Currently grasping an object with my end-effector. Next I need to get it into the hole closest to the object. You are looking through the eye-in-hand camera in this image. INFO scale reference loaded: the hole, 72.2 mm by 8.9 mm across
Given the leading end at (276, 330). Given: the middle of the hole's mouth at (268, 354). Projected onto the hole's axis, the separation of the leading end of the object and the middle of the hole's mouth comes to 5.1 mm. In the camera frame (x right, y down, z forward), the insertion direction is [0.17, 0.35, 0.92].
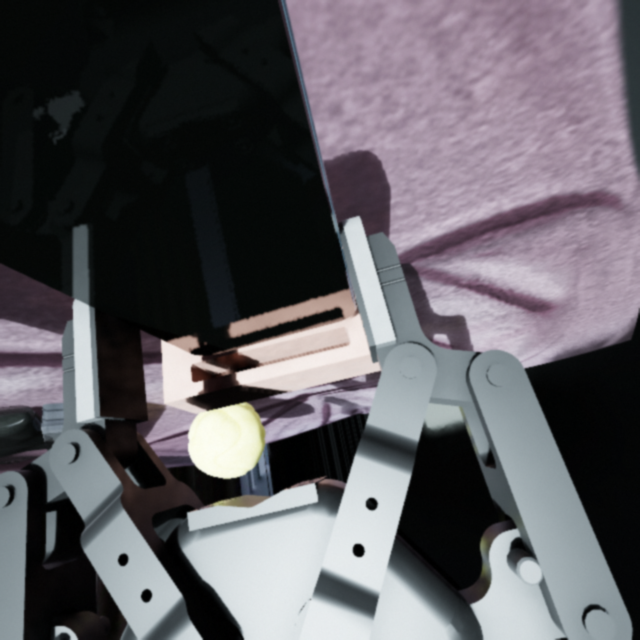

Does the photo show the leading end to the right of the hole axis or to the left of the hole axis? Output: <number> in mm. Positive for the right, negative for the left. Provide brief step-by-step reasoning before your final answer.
Leading end at (276, 330), hole at (268, 354)
Gap along the axis ≈ 5.1 mm
Pushed straight in, it lands at (279, 334)
Its miss has a component of 9.6 px to the right
Scale that way ≈ 2.2 px/mm
Offset = 9.6 / 2.2 = 4.4 mm
=> 4.4

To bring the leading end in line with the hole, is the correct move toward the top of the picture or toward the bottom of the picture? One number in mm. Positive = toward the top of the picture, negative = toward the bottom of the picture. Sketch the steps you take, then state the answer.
Leading end at (276, 330), hole at (268, 354)
Gap along the axis ≈ 5.1 mm
Pushed straight in, it lands at (279, 334)
Its miss has a component of 20.2 px toward the top of the picture
Scale that way ≈ 2.17 px/mm
Offset = 20.2 / 2.17 = 9.3 mm
=> -9.3

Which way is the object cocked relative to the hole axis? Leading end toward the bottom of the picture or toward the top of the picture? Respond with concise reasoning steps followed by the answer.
Leading end at (276, 330)
50 mm back along its center line: (235, 287)
If it were straight, that would be at (233, 278)
The difference has a component of 8.7 px toward the bottom of the picture
At about 2.84 px/mm, that's 8.7 / 2.84 = 3.1 mm
Its tail end leans asin(3.1 / 50) = 4° that way, so its leading end points toward the top of the picture
=> Up
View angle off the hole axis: 23°
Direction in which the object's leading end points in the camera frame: [0.16, 0.30, 0.94]
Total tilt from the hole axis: 4°
